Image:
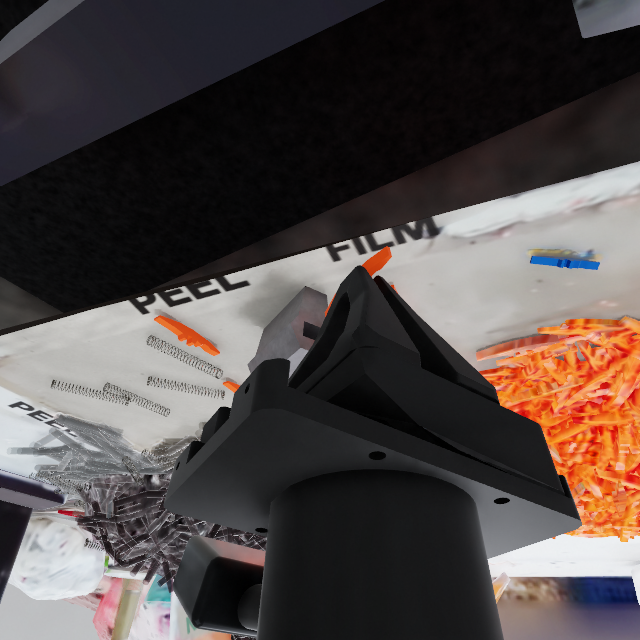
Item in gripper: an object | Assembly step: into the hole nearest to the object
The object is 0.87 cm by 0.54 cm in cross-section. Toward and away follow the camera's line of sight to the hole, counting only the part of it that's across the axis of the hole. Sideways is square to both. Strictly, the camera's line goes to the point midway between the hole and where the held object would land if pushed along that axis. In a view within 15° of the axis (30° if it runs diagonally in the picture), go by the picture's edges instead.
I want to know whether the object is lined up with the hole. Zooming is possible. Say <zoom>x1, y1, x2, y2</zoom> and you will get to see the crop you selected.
<zoom>260, 270, 360, 370</zoom>
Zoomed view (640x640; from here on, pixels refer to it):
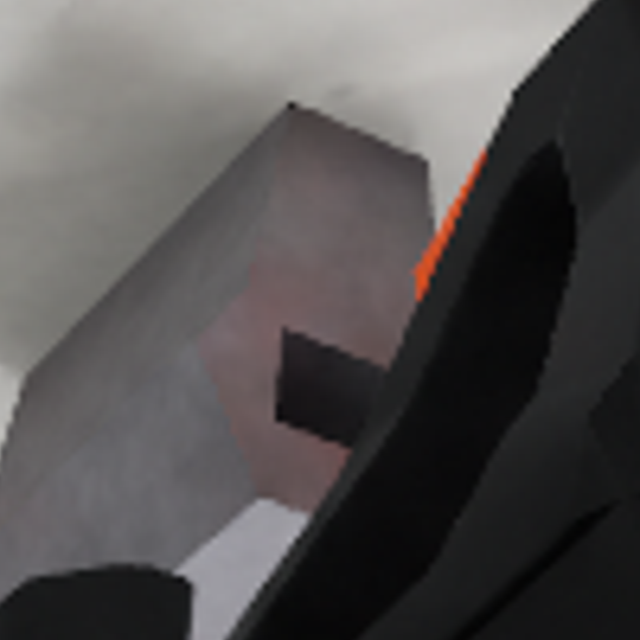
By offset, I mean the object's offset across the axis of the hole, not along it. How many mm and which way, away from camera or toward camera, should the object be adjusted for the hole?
4.4 mm away from the camera.
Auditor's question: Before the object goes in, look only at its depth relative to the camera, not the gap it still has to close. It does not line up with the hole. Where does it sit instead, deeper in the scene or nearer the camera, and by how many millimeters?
Nearer the camera, 4.4 mm
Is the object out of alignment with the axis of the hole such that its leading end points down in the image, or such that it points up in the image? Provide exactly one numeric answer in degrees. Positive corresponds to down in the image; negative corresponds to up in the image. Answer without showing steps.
3
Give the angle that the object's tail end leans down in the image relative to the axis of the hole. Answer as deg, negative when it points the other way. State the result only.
-3
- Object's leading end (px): [424, 303]
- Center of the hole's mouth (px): [344, 398]
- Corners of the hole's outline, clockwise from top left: [281, 326], [412, 378], [407, 471], [274, 420]
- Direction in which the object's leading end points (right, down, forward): [-0.54, 0.55, 0.64]
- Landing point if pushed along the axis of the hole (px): [301, 411]
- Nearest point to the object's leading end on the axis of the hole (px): [468, 291]
